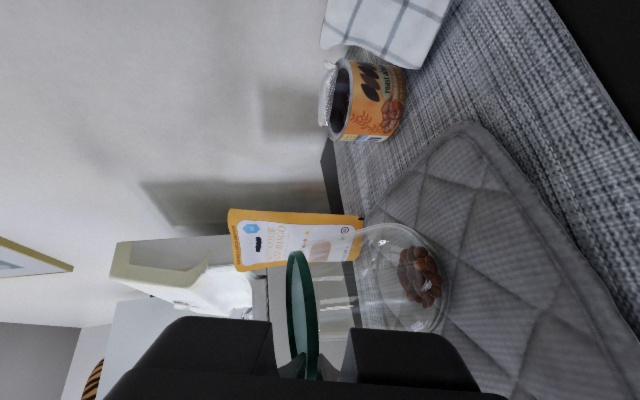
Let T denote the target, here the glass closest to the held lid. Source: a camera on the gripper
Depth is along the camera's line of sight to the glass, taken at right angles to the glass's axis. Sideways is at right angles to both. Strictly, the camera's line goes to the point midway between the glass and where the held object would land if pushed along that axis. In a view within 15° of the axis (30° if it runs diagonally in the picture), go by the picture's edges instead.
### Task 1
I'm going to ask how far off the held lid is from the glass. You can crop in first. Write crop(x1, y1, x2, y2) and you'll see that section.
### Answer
crop(200, 120, 480, 400)
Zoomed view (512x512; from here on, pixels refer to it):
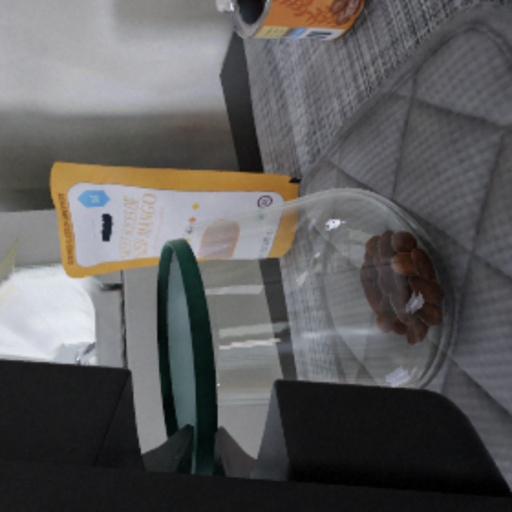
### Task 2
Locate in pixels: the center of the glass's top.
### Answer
[195, 309]
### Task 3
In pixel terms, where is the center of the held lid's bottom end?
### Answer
[187, 351]
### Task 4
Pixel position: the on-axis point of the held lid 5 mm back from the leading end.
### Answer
[175, 352]
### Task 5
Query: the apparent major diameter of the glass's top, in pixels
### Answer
186 px
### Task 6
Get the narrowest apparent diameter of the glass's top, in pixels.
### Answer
33 px
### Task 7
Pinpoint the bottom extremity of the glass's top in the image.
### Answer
[206, 409]
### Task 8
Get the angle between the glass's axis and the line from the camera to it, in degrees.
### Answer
79 deg
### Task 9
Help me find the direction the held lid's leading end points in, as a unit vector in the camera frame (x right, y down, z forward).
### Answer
[0.96, -0.01, 0.27]
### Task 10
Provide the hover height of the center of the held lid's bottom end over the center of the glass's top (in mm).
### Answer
4.0 mm
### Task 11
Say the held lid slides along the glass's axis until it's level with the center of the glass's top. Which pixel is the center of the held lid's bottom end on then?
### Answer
[197, 349]
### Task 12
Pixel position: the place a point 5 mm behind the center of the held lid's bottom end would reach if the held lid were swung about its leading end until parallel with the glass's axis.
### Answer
[175, 353]
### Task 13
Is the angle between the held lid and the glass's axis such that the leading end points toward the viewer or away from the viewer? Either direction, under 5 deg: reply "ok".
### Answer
ok
